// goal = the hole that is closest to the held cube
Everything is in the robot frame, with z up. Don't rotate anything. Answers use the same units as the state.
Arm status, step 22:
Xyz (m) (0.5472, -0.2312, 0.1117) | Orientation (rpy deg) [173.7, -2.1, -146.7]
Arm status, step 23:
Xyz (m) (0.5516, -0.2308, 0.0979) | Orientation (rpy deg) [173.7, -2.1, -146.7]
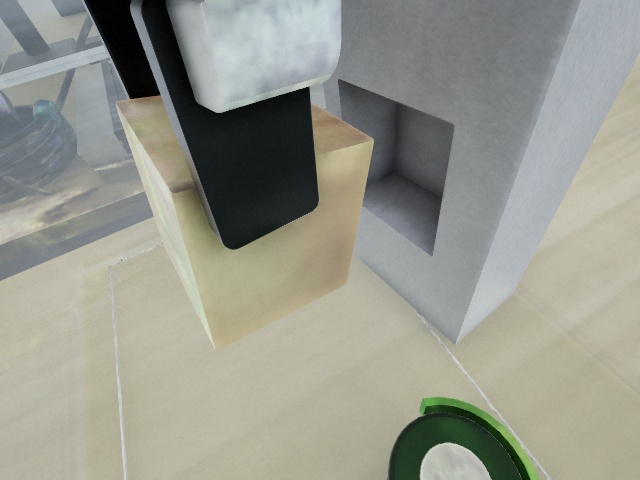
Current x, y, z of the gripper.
(0.5516, -0.2308, 0.0979)
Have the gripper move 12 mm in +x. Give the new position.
(0.5636, -0.2308, 0.0979)
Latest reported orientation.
[173.7, -2.1, -146.7]
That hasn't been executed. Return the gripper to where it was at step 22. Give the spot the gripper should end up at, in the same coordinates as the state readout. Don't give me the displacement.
(0.5472, -0.2312, 0.1117)
